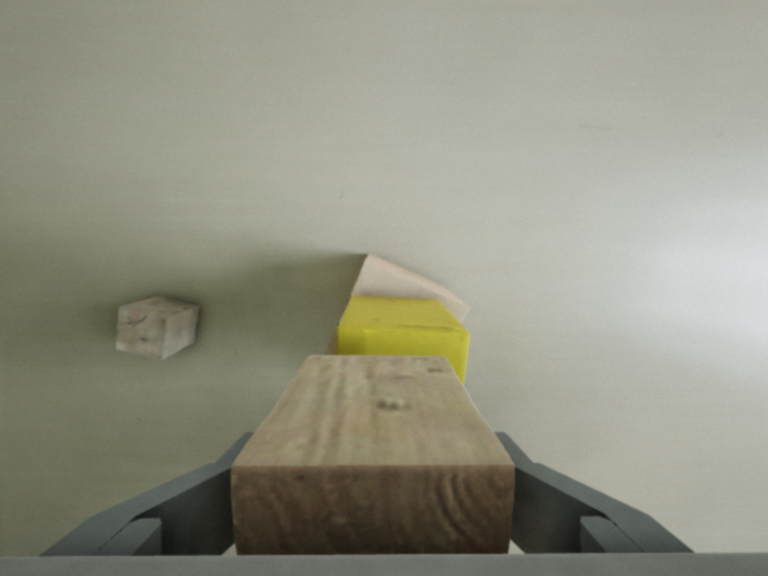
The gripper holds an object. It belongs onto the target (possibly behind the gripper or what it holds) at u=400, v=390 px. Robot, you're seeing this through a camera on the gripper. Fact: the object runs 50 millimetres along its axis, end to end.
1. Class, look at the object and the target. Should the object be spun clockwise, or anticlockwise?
clockwise
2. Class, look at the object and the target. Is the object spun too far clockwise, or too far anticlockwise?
anticlockwise
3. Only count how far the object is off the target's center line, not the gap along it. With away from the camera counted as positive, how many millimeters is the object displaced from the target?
-3 mm
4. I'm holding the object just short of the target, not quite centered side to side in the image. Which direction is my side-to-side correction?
Rightward.
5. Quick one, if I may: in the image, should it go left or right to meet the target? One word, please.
right
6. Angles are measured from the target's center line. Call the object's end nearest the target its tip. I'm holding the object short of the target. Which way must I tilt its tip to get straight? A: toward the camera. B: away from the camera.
A
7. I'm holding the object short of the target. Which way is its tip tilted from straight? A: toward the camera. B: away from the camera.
B
